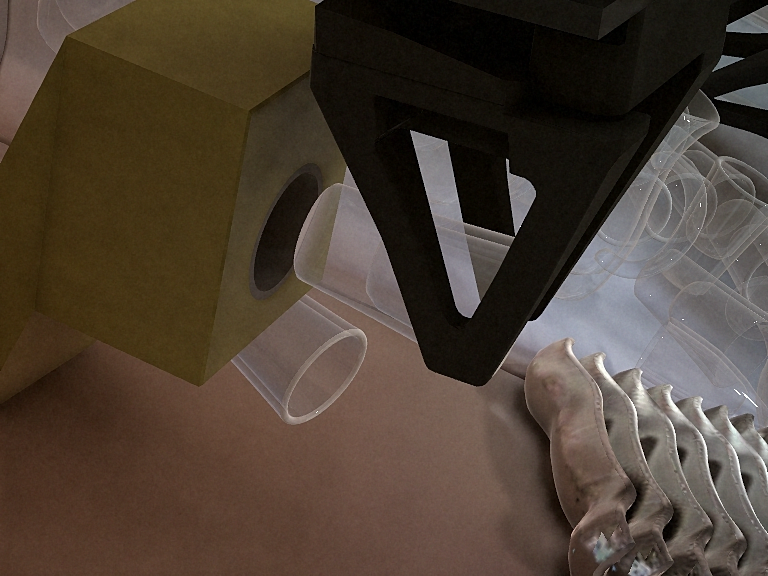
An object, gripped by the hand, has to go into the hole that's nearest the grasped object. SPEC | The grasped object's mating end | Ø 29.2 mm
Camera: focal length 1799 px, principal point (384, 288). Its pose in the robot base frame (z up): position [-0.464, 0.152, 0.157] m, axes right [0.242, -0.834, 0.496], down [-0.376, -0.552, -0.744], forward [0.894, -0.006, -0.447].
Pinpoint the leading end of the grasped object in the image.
(316, 230)

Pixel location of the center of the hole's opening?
(286, 232)

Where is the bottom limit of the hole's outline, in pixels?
(261, 291)

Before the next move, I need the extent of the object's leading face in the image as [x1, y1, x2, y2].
[291, 181, 341, 278]

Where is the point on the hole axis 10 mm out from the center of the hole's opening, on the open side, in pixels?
(323, 248)

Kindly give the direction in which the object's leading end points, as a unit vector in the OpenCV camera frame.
[-0.89, -0.38, 0.25]

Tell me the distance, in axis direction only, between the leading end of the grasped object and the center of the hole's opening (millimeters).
6.6 mm

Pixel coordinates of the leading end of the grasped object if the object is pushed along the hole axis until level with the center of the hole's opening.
(292, 219)

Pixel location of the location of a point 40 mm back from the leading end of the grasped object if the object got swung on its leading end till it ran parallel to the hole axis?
(470, 295)

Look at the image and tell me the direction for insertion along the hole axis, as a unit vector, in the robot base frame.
[0.18, 0.95, -0.28]

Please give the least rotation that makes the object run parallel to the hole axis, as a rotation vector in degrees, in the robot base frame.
[0, 0, -1]

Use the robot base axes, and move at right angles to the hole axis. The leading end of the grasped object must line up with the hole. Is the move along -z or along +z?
-z

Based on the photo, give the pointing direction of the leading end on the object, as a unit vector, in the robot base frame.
[0.16, 0.95, -0.27]

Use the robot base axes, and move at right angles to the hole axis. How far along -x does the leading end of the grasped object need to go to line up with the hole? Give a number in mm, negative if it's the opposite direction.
1.6

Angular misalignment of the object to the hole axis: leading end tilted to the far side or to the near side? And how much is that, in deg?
near side, 1.2°
